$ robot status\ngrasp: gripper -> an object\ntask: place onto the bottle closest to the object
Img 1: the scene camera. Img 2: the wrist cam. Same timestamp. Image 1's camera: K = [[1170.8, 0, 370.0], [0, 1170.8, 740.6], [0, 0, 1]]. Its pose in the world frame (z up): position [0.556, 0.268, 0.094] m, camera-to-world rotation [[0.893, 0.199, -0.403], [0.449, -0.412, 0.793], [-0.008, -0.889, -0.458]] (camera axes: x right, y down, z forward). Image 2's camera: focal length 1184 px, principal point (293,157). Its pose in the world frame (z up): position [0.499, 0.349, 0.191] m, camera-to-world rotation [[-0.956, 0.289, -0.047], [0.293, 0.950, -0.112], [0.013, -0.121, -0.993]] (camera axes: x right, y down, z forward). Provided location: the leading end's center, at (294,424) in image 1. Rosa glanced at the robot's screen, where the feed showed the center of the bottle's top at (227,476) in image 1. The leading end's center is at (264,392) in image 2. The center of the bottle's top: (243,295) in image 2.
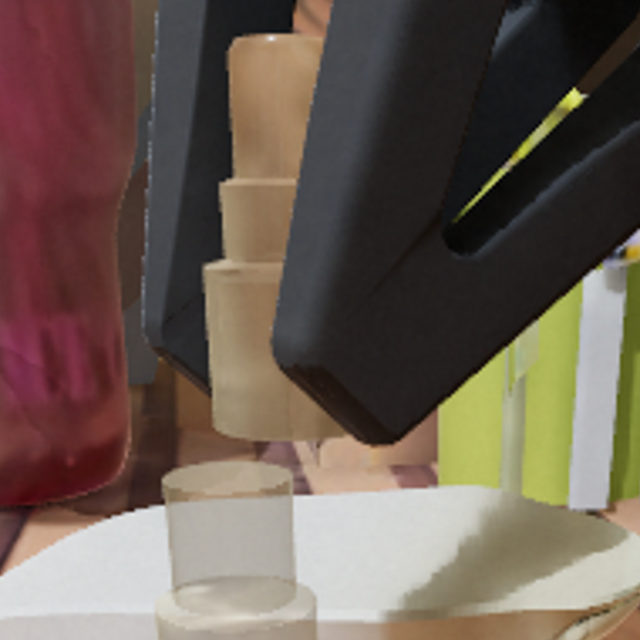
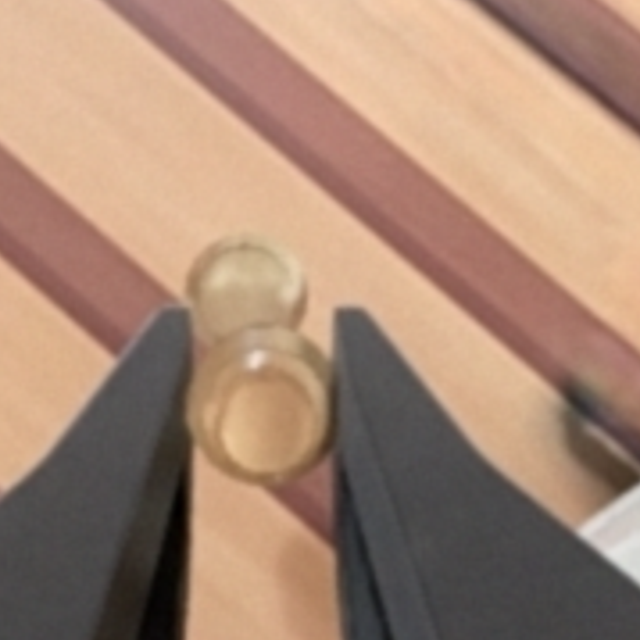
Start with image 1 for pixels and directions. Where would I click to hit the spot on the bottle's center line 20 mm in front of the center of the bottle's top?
(210,208)
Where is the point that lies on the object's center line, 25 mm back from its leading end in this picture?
(282,98)
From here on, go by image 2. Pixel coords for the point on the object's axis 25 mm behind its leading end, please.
(265,421)
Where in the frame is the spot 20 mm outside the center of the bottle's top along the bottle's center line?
(237,294)
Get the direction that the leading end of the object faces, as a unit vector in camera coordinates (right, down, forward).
[-0.03, 0.11, 0.99]
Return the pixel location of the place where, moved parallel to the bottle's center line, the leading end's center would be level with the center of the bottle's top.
(264,391)
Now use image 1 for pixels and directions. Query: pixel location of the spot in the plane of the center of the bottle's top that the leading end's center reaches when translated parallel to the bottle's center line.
(295,451)
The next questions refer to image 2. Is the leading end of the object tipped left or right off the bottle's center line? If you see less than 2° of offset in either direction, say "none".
none
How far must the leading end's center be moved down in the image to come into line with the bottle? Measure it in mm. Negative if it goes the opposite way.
-9.6
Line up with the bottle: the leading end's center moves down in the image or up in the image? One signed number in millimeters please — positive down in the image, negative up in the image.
-9.6
